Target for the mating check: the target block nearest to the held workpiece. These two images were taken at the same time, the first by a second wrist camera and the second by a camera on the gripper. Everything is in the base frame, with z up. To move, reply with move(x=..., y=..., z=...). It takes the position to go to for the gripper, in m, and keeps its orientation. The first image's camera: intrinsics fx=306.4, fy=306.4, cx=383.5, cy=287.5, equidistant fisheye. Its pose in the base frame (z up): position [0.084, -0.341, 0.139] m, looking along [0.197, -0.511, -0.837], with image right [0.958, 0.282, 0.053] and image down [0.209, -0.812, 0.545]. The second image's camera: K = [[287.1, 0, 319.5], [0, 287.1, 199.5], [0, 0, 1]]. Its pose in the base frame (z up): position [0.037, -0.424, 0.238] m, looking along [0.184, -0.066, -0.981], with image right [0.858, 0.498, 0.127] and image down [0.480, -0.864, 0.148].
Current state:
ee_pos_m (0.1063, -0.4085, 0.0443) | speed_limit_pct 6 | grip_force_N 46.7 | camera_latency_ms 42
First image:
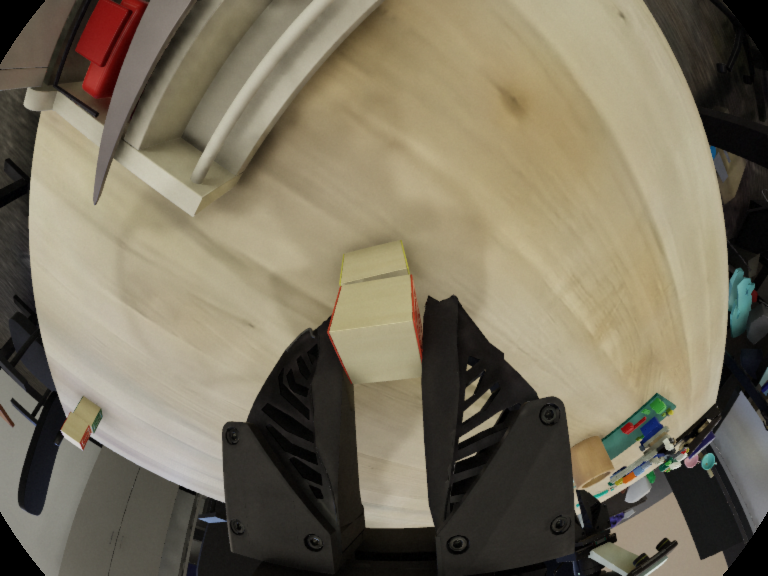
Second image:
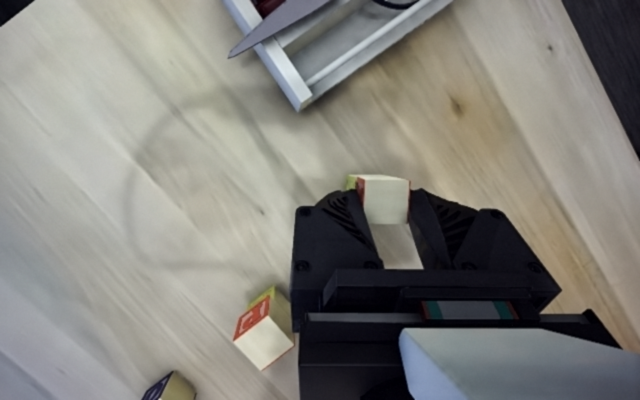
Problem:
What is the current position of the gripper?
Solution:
(0.1063, -0.4085, 0.0443)

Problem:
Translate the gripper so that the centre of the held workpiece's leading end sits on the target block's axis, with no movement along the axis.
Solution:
move(x=0.1060, y=-0.4090, z=0.0443)

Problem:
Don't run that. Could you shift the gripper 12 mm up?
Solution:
move(x=0.1063, y=-0.4085, z=0.0563)
